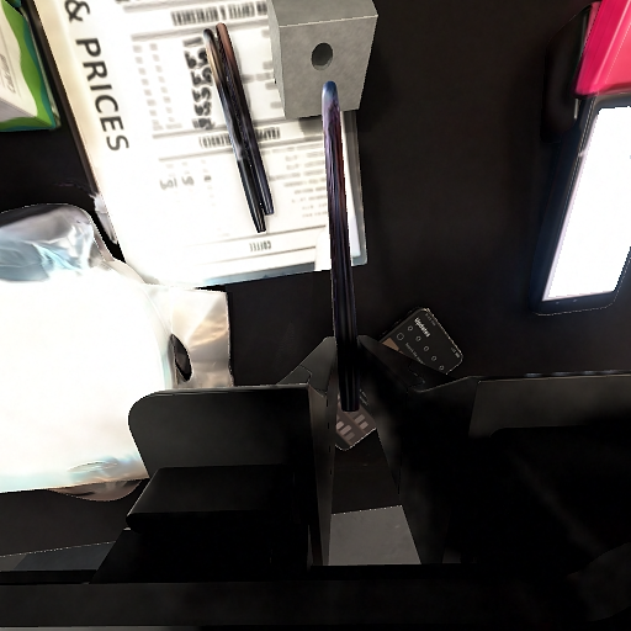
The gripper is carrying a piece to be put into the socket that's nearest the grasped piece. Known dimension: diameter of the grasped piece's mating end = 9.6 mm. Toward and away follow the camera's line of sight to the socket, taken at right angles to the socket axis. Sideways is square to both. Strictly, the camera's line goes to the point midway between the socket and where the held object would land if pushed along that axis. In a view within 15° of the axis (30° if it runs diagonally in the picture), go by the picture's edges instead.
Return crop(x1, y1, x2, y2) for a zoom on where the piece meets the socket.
crop(260, 0, 440, 180)
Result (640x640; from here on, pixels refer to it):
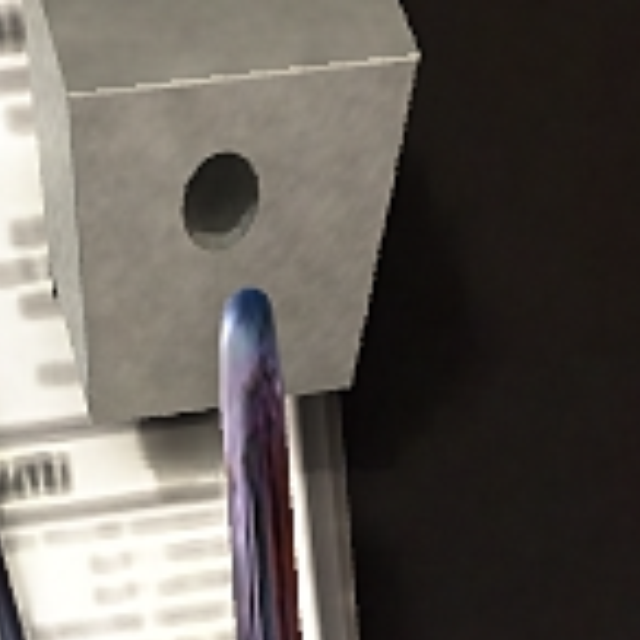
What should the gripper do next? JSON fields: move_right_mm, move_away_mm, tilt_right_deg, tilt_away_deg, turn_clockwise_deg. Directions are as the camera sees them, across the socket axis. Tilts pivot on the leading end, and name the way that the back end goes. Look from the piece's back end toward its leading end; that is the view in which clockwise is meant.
{"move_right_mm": 1.1, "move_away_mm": 2.5, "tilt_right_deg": 11, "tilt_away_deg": 2, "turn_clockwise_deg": 0}
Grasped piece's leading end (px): [247, 313]
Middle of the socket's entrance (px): [220, 204]
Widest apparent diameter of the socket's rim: 103 px
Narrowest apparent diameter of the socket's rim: 75 px
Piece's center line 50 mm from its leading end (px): [266, 604]
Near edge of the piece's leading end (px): [239, 286]
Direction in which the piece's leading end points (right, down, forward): [-0.04, -0.99, 0.17]
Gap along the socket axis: 25 mm
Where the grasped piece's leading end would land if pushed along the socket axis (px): [209, 191]
